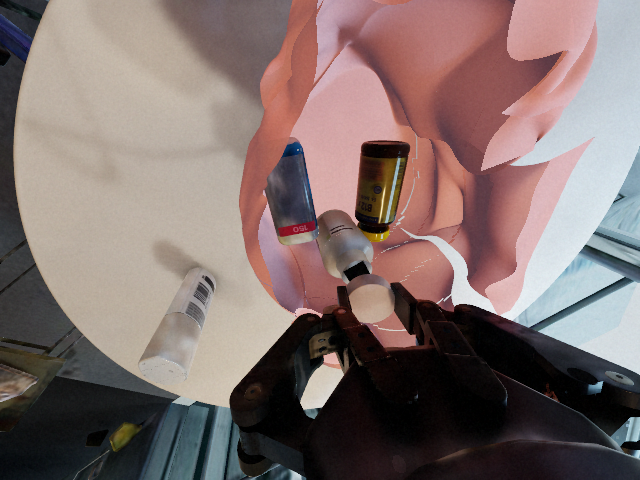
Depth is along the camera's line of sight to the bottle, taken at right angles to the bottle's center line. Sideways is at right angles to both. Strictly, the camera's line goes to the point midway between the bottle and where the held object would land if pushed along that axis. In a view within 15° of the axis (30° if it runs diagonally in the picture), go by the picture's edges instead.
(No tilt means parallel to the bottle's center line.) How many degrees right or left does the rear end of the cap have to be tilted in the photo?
8° right.

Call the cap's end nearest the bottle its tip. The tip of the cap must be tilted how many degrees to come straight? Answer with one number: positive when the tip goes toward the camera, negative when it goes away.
+13°

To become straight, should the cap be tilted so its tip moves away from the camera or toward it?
It should be tilted so its tip moves toward the camera.
